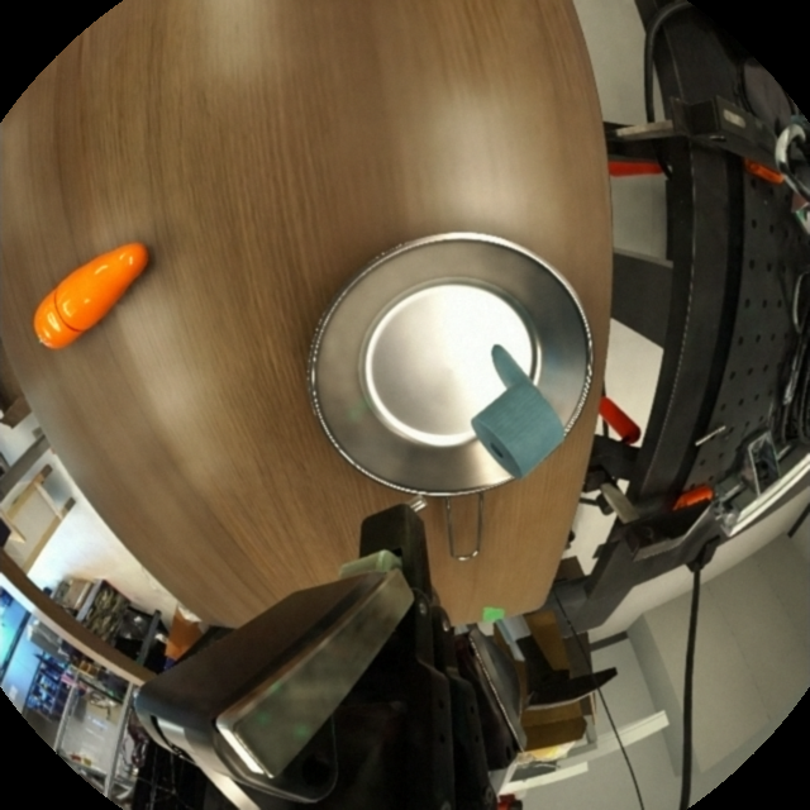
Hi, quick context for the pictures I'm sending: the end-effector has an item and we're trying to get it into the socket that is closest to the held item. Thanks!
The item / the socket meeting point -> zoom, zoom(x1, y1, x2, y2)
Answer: zoom(370, 400, 510, 540)
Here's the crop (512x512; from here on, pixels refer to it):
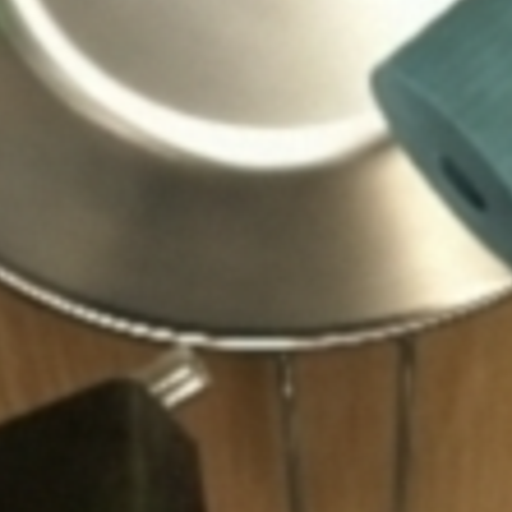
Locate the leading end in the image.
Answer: (197, 365)
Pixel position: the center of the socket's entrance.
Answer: (460, 181)
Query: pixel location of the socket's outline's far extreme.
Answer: (453, 187)
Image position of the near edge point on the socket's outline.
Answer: (467, 176)
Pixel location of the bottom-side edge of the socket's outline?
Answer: (485, 212)
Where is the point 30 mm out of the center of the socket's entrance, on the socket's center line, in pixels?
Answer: (249, 356)
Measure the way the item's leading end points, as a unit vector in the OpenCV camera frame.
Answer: [0.83, -0.56, -0.06]
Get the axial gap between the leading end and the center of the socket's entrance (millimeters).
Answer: 35
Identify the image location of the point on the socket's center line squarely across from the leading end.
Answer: (213, 384)
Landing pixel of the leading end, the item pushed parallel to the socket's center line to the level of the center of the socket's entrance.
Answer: (448, 159)
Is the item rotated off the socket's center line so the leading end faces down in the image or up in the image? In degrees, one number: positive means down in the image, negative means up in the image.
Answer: +6
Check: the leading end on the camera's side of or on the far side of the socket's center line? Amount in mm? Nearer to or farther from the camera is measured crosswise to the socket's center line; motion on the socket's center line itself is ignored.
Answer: Can't tell exactly from this view: somewhere between 9 mm to the camera's side and 2 mm to the far side. A closer look or another angle would help.
